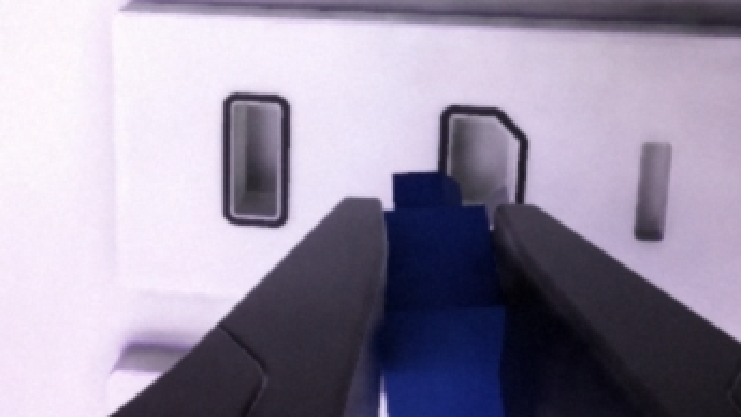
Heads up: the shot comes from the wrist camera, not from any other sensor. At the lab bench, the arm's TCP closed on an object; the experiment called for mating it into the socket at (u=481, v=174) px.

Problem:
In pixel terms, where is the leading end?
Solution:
(428, 227)
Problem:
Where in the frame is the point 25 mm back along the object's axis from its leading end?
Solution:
(444, 381)
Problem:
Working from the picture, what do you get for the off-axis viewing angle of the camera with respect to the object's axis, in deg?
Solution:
37.7°
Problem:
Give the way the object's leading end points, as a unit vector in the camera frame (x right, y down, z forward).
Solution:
[0.06, -0.44, 0.89]
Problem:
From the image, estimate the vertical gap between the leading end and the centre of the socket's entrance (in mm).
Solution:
38.1 mm
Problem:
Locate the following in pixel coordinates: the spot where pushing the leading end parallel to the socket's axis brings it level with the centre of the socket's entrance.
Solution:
(429, 134)
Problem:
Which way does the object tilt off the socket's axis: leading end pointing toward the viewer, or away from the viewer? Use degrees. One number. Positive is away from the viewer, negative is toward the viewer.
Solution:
-15.1
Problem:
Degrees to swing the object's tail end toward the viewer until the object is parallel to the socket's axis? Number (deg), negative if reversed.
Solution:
15.1
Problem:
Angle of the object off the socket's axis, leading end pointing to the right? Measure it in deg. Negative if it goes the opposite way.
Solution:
-2.5
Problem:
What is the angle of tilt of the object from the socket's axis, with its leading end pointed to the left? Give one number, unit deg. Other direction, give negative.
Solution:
2.5
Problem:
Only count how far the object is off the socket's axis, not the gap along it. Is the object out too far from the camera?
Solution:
No
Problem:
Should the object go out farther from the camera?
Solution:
Yes
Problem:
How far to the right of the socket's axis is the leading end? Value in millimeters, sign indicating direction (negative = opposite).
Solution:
-7.9
